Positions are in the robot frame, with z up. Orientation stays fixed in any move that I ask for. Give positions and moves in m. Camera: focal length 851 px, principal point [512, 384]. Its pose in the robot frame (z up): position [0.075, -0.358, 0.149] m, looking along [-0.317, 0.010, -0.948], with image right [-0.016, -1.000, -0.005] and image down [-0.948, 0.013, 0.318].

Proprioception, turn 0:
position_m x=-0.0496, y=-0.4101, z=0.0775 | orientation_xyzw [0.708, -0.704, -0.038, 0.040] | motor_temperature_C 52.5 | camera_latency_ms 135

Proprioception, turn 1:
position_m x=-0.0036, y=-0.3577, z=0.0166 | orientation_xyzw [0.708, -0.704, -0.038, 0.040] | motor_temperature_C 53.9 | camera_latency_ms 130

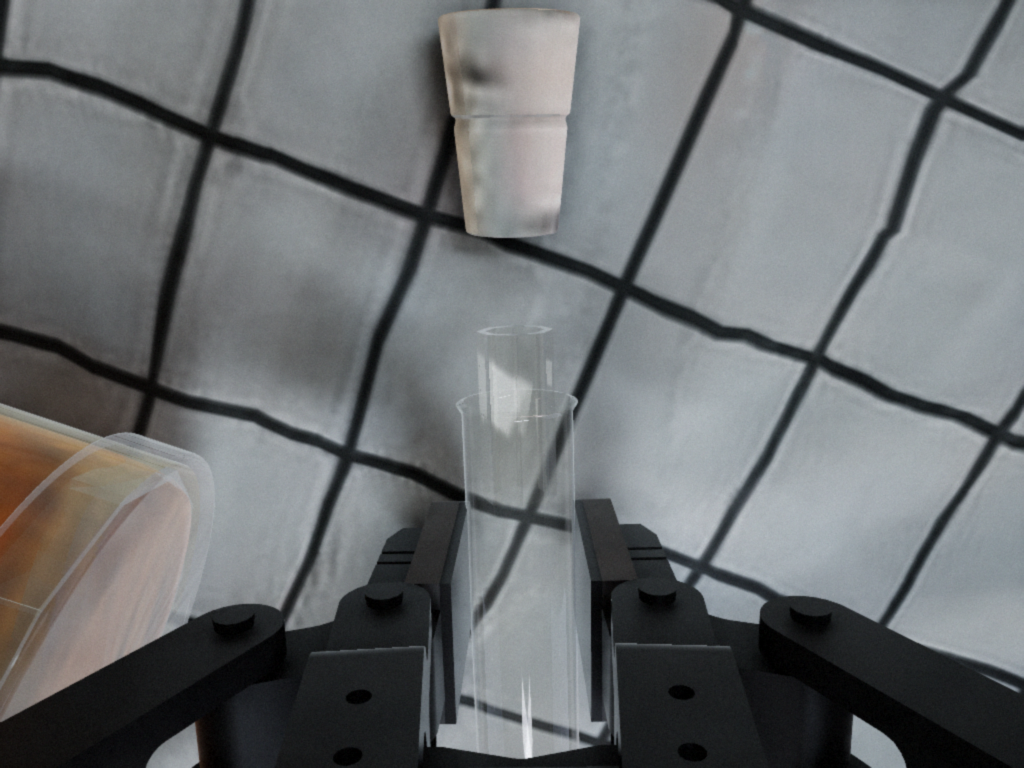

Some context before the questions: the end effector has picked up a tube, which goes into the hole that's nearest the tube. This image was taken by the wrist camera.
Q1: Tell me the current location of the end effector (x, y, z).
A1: x=-0.0036, y=-0.3577, z=0.0166
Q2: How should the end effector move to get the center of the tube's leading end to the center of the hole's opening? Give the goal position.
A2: x=0.0132, y=-0.3575, z=0.0185
